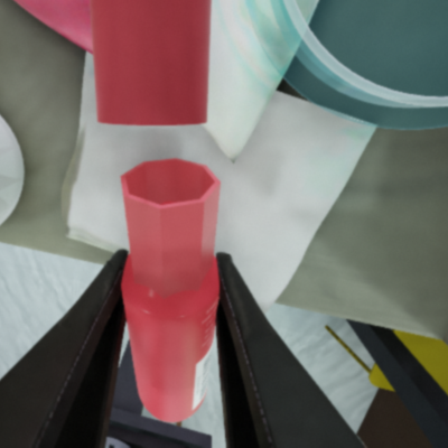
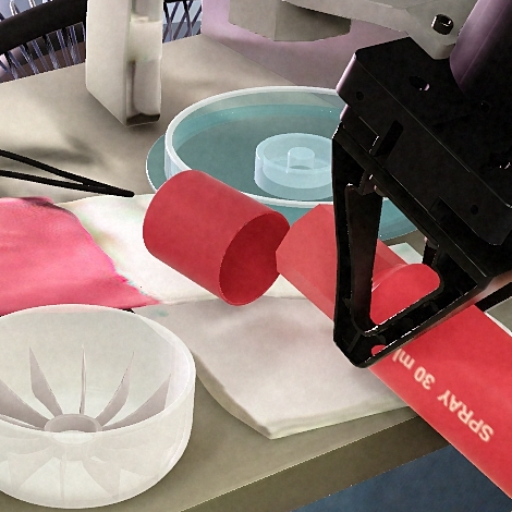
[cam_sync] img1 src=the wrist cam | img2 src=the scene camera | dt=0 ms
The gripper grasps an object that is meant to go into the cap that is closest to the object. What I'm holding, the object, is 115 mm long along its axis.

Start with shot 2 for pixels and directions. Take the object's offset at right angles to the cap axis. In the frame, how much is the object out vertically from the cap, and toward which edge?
14.2 mm, toward the top edge

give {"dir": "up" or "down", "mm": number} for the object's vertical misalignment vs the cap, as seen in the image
{"dir": "up", "mm": 14.2}

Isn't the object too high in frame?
Yes

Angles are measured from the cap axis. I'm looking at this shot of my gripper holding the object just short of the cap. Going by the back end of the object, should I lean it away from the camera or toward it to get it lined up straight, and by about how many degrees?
Toward the camera, 7°

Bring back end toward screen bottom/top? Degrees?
Toward screen top, 11°

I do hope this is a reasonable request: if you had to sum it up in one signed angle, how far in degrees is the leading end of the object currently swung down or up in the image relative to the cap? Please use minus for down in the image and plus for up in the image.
+11°

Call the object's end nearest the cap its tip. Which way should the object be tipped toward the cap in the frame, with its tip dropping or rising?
dropping
